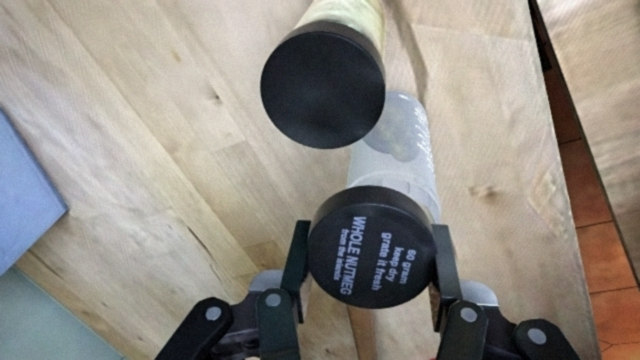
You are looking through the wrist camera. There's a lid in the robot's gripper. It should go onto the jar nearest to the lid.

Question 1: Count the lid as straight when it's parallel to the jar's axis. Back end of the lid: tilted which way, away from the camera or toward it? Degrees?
Toward the camera, 9°
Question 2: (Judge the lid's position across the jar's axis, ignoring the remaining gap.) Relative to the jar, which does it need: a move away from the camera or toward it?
away
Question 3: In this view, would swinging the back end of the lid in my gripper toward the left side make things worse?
No
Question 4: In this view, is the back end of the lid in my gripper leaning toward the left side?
No
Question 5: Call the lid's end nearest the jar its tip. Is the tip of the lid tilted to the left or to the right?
The tip is tilted to the left.
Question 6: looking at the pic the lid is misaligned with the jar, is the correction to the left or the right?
to the right
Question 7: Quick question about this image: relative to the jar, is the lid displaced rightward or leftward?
It's displaced leftward.
